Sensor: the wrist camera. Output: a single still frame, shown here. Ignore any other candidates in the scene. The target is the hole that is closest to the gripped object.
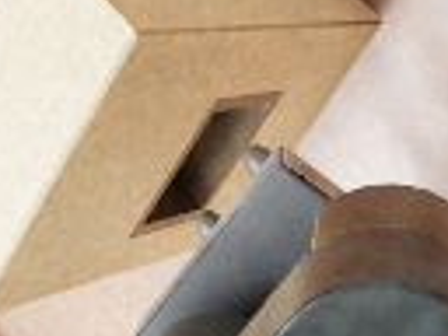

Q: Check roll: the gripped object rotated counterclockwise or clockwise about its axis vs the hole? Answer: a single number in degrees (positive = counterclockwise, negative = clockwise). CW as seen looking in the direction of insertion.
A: -6

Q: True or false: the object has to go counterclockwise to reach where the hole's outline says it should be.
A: True.

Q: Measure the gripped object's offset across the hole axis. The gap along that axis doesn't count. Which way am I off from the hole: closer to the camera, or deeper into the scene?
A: Closer to the camera.

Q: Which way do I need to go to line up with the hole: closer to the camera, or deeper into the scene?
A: Deeper into the scene.

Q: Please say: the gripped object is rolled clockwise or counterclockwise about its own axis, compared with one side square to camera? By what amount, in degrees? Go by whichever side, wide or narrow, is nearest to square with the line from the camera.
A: 26° counterclockwise
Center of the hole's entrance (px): (207,163)
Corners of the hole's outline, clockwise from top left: (214,111), (271,103), (201,209), (142,225)
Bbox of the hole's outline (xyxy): [142, 103, 271, 225]
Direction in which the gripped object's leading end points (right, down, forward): [-0.65, -0.63, 0.43]
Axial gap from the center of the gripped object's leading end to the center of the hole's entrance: 8.8 mm
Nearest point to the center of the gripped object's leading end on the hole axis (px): (239,198)
